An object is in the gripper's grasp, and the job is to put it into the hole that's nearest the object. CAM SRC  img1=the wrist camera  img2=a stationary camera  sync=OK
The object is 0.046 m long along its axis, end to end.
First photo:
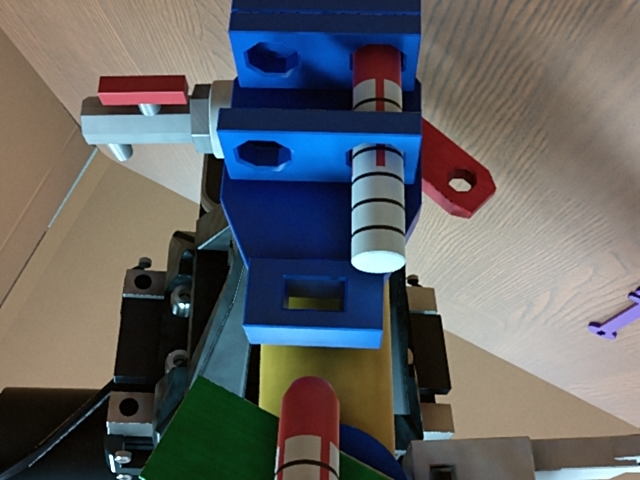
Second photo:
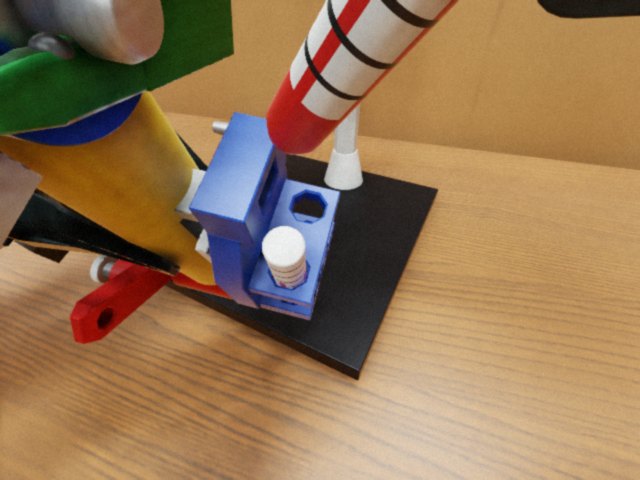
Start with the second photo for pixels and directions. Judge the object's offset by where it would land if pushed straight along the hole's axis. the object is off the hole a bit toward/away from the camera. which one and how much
toward, 9.4 mm
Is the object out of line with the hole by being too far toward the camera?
Yes
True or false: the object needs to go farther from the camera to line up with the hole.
True
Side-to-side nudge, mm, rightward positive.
3.4 mm
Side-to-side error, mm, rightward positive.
-3.4 mm
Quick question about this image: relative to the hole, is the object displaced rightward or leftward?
It's displaced leftward.
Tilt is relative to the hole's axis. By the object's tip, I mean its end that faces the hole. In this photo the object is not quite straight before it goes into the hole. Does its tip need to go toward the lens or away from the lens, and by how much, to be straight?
Toward the lens, 10°
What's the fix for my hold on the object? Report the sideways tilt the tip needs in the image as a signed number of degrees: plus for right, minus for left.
25°
